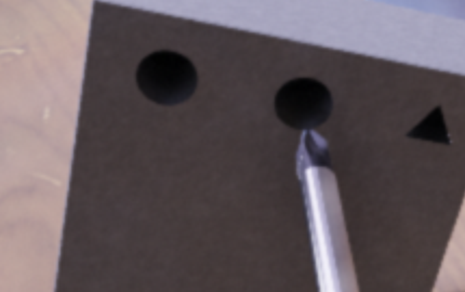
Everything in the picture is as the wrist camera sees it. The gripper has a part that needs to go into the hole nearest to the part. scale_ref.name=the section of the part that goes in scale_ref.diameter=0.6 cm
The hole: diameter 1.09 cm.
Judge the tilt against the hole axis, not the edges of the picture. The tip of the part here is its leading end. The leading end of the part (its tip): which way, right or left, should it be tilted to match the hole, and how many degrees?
Right, 2°
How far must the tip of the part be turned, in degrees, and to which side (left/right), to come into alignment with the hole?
2 degrees, right
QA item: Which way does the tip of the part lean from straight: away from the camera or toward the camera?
The tip leans 6° toward the camera.
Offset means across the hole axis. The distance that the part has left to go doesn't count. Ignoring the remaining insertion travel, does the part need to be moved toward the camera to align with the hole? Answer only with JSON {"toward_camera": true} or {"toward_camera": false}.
{"toward_camera": false}
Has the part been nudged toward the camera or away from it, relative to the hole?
Toward it
